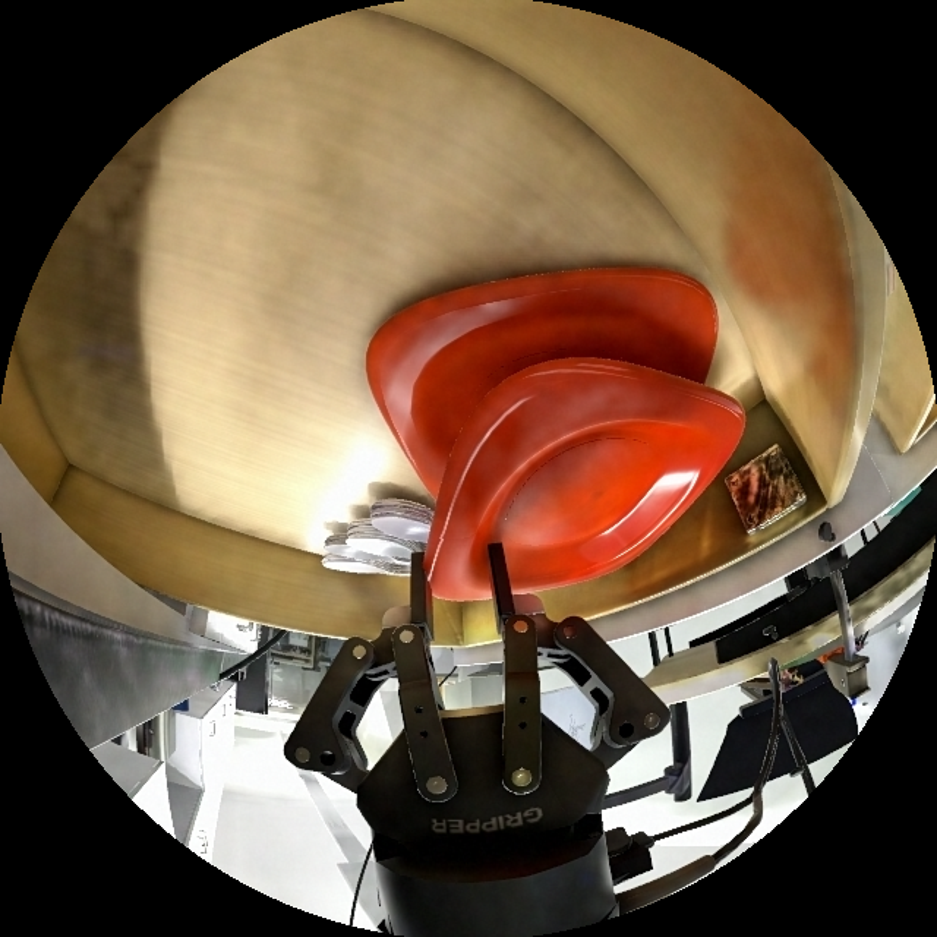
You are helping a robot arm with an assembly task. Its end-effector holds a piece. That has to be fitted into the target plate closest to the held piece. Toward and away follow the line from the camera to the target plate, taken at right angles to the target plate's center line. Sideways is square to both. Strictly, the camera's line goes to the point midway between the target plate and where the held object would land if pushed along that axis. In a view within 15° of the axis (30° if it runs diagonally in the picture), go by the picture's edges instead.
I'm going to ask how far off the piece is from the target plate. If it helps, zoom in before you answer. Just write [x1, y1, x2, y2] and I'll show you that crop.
[300, 250, 850, 800]
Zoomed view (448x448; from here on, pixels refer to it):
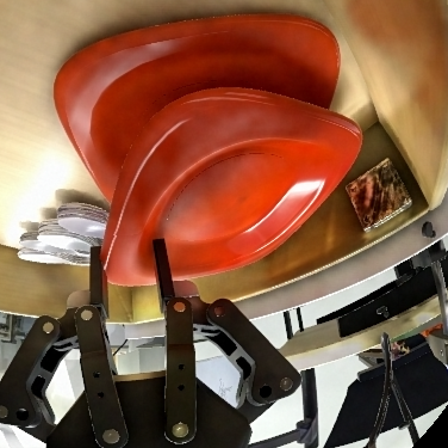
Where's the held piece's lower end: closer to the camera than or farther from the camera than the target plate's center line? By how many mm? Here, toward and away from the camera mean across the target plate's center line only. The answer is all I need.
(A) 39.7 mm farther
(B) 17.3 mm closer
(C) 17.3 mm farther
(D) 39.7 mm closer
C
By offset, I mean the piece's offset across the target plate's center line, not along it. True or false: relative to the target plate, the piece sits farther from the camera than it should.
True
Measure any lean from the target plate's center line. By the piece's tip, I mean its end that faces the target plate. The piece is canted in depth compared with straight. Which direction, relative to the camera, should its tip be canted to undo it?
Toward the camera
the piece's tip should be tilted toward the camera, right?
yes
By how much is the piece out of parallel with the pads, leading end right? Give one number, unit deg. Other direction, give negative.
-7
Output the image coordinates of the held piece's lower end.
(230, 202)
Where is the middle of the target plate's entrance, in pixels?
(211, 150)
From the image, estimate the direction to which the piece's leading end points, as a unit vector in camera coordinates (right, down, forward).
[-0.22, -0.72, 0.66]
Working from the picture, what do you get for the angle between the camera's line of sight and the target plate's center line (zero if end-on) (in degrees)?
51
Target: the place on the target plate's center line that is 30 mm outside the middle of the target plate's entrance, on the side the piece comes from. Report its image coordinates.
(223, 192)
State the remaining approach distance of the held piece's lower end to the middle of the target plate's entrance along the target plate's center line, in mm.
28.1 mm
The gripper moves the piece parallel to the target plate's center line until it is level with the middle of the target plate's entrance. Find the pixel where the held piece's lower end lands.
(220, 165)
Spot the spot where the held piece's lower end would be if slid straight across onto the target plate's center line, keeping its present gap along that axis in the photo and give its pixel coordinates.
(222, 189)
